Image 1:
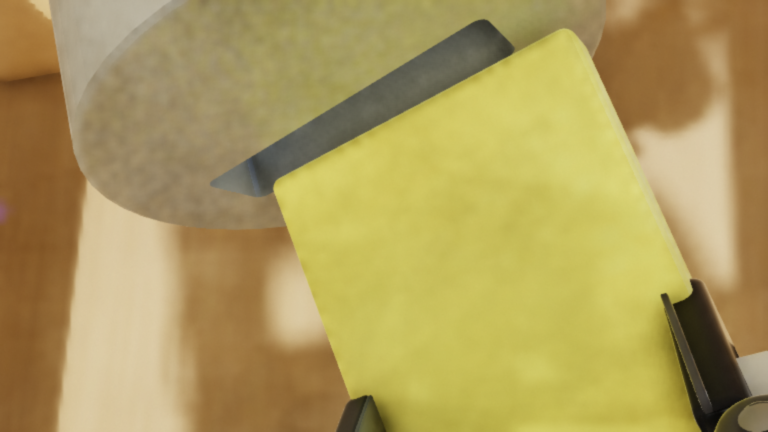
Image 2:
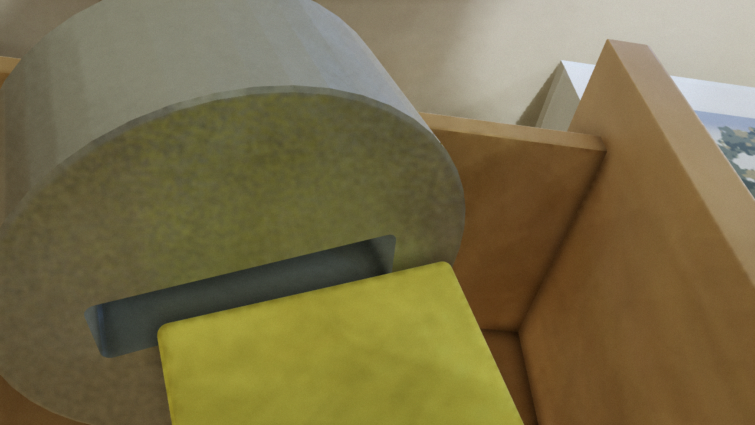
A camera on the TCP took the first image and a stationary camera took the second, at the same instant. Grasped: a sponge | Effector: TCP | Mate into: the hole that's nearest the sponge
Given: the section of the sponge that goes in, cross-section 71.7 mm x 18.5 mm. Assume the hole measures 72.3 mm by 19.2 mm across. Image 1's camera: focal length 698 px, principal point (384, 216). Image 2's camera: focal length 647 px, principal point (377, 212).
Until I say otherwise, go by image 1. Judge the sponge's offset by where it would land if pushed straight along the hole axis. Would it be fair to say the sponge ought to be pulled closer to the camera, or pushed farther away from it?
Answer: pushed
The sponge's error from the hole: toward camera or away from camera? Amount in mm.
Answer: Toward camera, 0.7 mm.
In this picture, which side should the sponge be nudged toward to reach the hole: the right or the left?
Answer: It should be nudged toward the left.
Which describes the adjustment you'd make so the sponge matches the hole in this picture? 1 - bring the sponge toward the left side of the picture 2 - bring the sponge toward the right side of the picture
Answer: 1
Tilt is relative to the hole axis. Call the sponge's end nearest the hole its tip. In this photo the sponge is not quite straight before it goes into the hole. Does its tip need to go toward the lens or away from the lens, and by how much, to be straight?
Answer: Away from the lens, 12°
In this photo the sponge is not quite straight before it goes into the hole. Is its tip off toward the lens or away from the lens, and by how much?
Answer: Toward the lens, 12°
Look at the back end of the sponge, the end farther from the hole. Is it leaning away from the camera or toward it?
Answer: Away
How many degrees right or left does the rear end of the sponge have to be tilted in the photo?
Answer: 3° left.
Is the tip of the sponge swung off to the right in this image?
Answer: No.
